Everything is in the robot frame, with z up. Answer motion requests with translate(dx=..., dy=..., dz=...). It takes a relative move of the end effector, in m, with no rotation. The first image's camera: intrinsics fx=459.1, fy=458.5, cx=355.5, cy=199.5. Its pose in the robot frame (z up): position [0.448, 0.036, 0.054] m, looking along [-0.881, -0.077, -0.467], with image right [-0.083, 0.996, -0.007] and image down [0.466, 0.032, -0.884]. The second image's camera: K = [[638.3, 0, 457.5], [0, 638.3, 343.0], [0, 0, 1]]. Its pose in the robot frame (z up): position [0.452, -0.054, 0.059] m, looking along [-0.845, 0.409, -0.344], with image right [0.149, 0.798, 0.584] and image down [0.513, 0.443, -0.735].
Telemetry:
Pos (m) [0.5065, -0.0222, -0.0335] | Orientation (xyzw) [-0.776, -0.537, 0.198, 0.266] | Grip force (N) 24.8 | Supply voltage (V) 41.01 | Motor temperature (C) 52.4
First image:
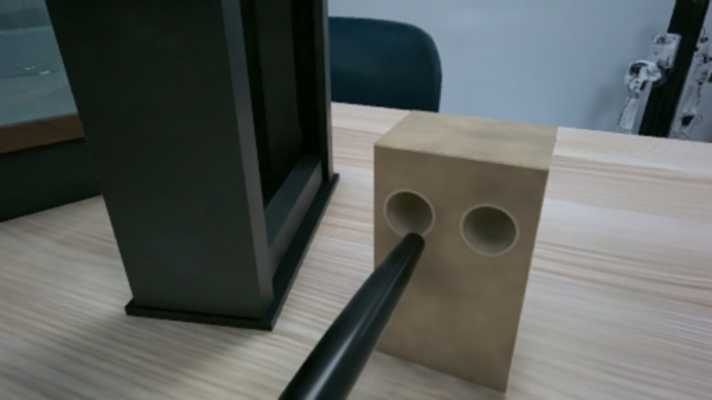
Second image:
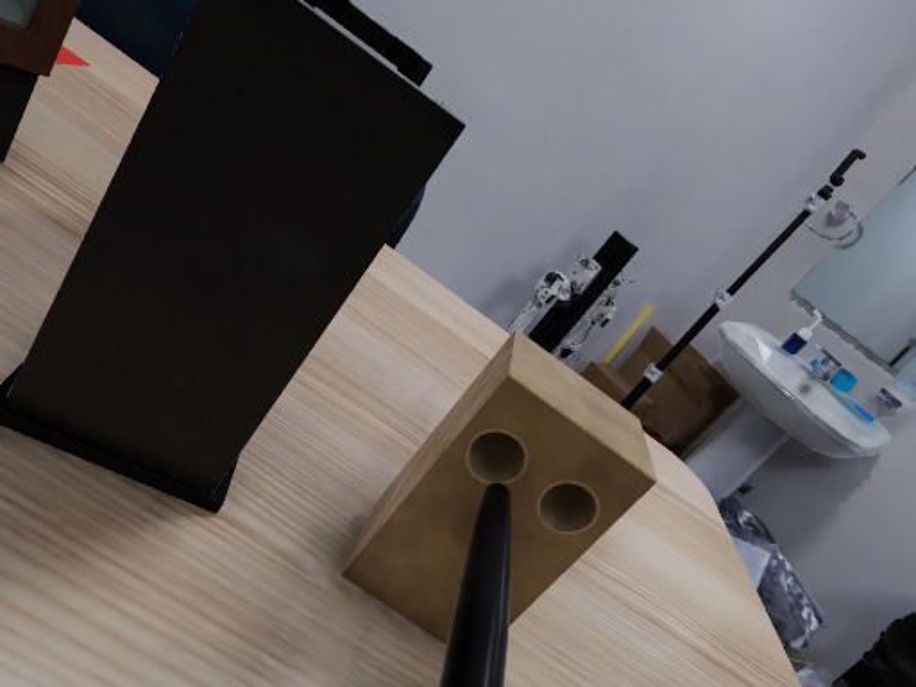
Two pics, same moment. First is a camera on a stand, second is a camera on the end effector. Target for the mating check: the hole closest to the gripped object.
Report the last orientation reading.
[-0.776, -0.537, 0.198, 0.266]

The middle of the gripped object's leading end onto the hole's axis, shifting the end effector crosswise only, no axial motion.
translate(dx=-0.0016, dy=-0.0045, dz=0.0049)
